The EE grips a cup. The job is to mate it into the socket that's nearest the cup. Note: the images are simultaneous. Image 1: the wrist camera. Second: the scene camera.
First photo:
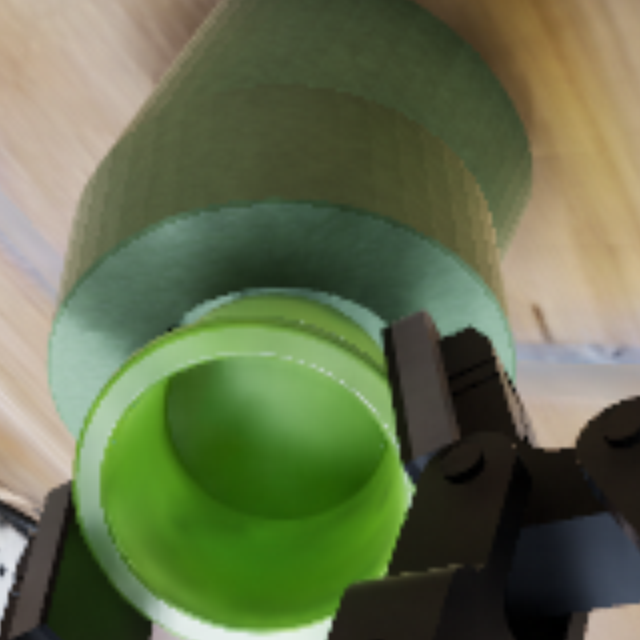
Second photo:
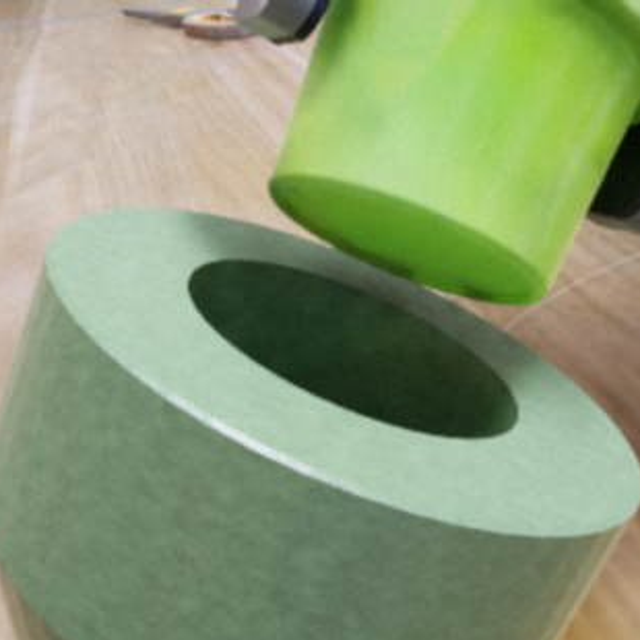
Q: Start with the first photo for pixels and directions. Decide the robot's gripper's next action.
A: Swing the cup's back end 6° right and 26° away from the camera, pivoting on its leading end. Shift the cup 7.7 mm away from the camera. Then guide it straight in.
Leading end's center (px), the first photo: (278, 410)
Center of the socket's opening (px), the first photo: (281, 387)
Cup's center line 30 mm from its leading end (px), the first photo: (256, 486)
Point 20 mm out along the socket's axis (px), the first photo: (279, 475)
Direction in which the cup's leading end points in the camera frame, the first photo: [0.13, -0.44, 0.89]
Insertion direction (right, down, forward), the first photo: [0.03, -0.79, 0.61]
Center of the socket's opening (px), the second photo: (356, 340)
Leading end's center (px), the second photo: (403, 246)
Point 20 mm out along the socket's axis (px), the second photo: (417, 203)
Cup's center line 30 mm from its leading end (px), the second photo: (483, 48)
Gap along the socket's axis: 12.4 mm
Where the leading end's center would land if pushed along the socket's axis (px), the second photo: (368, 327)
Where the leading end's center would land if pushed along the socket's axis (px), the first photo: (279, 356)
